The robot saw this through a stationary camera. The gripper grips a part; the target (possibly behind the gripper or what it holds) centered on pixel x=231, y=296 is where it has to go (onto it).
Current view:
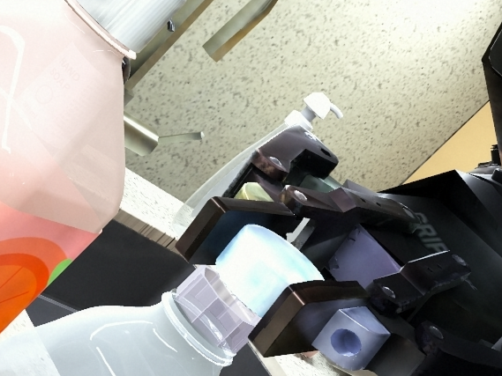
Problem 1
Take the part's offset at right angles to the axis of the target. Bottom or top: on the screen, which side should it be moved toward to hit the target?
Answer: top
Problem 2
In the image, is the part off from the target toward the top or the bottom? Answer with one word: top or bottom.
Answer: bottom
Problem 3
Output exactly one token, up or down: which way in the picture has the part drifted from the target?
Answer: down
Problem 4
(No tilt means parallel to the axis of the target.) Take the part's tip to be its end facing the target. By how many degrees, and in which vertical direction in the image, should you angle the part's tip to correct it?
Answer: 5.8° up
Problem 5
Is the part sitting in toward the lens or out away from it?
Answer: in
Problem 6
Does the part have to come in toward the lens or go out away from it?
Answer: out
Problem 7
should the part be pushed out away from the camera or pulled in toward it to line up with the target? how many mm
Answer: pushed out away from the camera, 3.8 mm
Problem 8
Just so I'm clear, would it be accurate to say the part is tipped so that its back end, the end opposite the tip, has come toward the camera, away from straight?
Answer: Yes
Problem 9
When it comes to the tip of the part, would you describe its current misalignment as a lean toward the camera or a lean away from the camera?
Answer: Away
